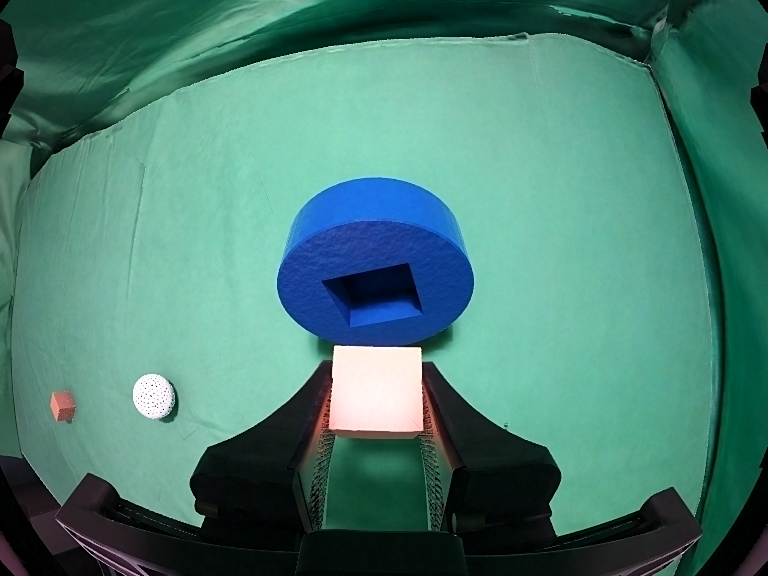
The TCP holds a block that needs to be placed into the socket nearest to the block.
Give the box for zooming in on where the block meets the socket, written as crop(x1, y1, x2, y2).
crop(290, 260, 530, 500)
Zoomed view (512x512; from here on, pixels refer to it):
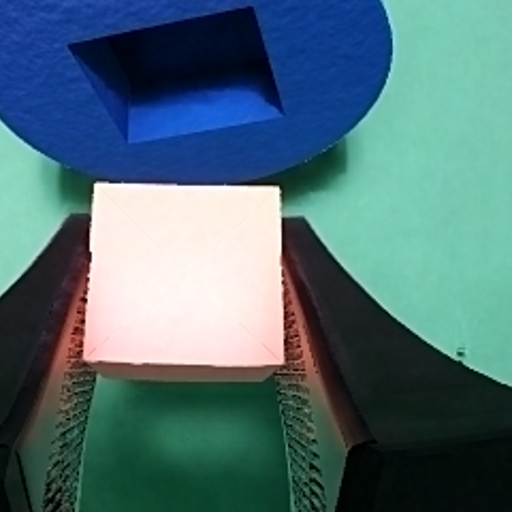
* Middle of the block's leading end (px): (186, 213)
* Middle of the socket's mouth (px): (182, 83)
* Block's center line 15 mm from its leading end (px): (184, 293)
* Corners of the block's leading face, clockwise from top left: (94, 181), (280, 186), (261, 238), (110, 234)
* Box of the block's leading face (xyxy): [94, 181, 280, 238]
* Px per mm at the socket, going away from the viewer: 3.1
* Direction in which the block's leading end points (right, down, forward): [0.01, -0.85, 0.52]
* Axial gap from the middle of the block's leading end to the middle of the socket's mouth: 28 mm
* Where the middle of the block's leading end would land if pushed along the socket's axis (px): (184, 92)

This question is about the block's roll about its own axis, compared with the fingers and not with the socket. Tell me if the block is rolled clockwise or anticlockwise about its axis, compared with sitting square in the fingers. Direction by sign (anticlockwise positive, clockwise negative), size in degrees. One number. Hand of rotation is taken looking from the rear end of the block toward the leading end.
0

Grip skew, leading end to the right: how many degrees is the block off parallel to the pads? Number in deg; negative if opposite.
0

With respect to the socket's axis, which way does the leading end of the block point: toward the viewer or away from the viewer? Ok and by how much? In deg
Toward, 9°

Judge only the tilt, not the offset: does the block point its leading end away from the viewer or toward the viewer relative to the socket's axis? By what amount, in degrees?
Toward, 9°

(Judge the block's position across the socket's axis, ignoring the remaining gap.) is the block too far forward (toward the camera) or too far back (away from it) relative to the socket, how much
too far back, 3 mm

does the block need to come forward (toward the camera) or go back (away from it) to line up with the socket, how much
forward, 3 mm

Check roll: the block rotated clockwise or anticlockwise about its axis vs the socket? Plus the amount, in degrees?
Clockwise, 16°

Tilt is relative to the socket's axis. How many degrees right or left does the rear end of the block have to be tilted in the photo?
2° right.
